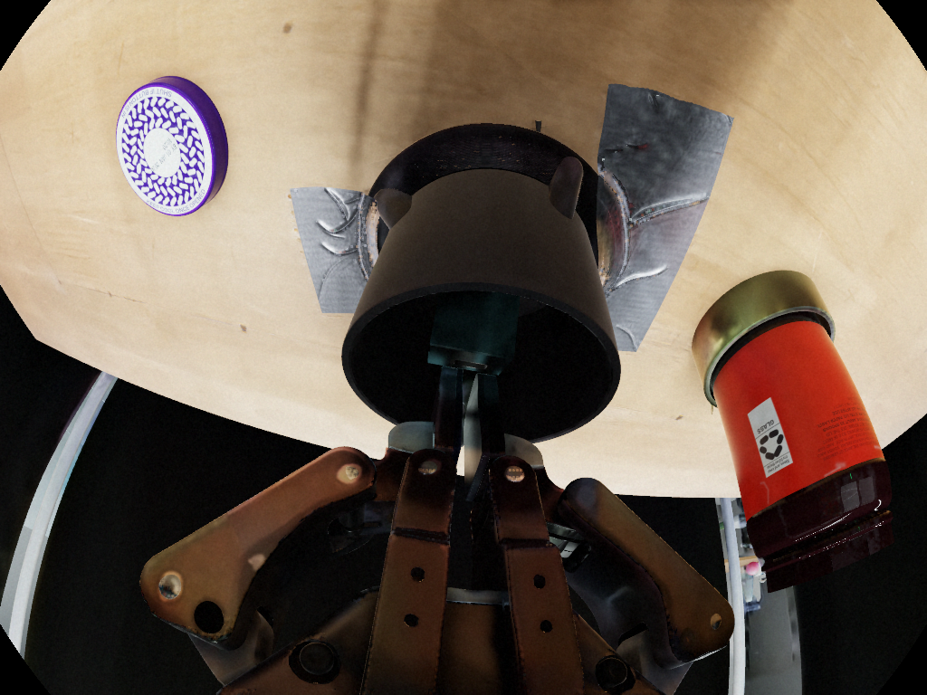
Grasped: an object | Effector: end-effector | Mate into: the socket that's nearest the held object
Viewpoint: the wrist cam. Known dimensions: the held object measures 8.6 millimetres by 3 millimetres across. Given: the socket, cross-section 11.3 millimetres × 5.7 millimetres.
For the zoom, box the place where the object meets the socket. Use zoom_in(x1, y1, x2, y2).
zoom_in(430, 320, 530, 420)
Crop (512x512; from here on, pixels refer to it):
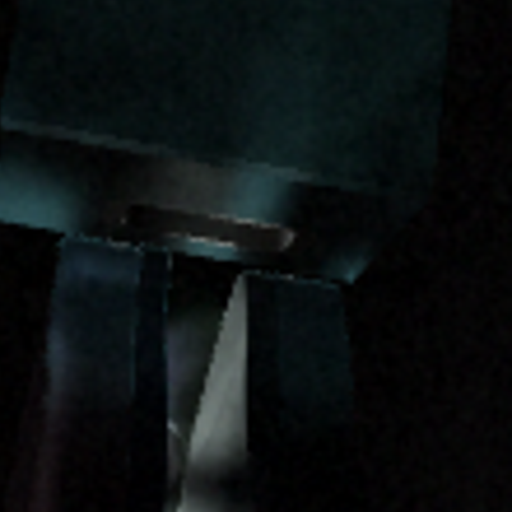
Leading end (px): [171, 276]
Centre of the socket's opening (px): [208, 228]
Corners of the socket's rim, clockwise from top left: [130, 202], [298, 232], [282, 252], [121, 224]
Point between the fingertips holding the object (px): [170, 373]
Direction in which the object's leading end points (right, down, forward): [0.13, -0.94, 0.32]
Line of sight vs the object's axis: 75°
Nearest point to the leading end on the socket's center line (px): [205, 248]
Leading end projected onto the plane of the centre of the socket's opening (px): [174, 256]

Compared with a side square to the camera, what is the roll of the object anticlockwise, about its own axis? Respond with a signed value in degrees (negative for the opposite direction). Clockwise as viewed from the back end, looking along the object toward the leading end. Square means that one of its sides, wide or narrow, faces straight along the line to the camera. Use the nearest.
-19

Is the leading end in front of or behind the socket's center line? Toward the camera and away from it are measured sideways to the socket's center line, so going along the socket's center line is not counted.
Behind

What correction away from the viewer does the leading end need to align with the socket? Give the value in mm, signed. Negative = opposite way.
-8.7
